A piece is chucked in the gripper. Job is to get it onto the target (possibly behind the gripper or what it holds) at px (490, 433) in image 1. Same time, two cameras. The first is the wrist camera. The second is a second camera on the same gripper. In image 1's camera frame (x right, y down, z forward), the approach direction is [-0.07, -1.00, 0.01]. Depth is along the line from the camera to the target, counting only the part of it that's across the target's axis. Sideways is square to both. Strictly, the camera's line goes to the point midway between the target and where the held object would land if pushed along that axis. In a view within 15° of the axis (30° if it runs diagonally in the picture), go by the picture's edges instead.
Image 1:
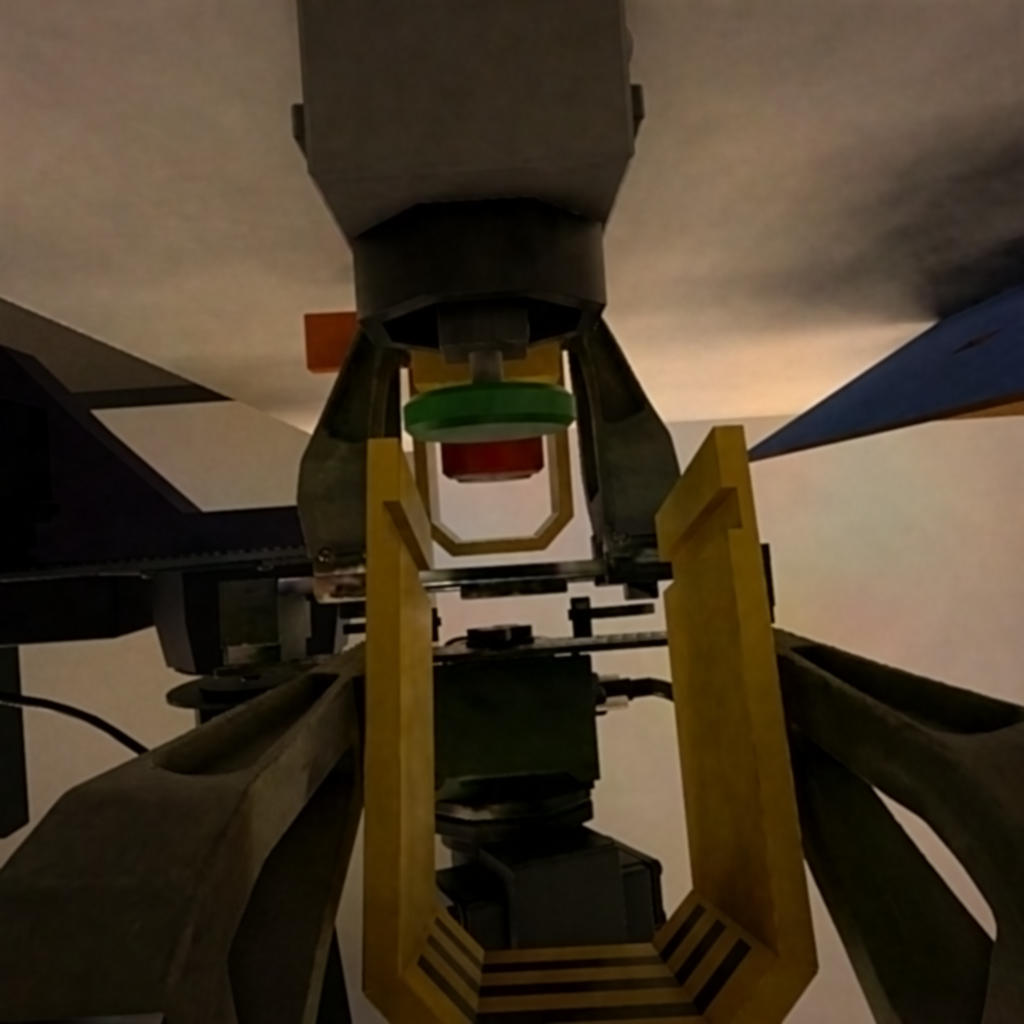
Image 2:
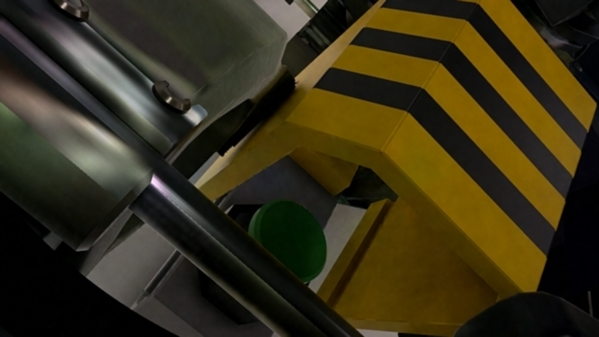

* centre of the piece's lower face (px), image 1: [548, 482]
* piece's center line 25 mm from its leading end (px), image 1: [556, 616]
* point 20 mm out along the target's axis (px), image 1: [497, 540]
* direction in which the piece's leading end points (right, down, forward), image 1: [-0.04, -0.96, 0.29]
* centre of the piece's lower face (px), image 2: [289, 209]
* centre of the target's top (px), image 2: [294, 237]
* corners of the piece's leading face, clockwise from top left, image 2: [267, 103], [379, 211], [312, 325], [174, 206]
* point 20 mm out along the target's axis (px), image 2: [329, 216]
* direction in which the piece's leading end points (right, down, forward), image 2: [-0.46, 0.25, 0.85]
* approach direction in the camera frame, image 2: [-0.57, 0.45, 0.69]
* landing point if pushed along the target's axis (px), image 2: [273, 220]
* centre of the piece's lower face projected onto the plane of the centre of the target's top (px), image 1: [544, 429]
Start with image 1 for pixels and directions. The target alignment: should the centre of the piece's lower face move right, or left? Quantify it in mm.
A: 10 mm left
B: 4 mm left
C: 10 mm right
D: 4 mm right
A
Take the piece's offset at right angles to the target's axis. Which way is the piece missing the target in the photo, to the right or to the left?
It's missing it to the right.
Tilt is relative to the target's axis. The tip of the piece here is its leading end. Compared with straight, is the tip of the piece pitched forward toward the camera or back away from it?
The tip is pitched back away from the camera.
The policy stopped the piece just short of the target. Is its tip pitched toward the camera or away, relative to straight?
Its tip is pitched away from the camera.
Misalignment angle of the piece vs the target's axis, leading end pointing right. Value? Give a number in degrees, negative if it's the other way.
1
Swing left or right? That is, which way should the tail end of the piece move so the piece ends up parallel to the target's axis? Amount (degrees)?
1° right
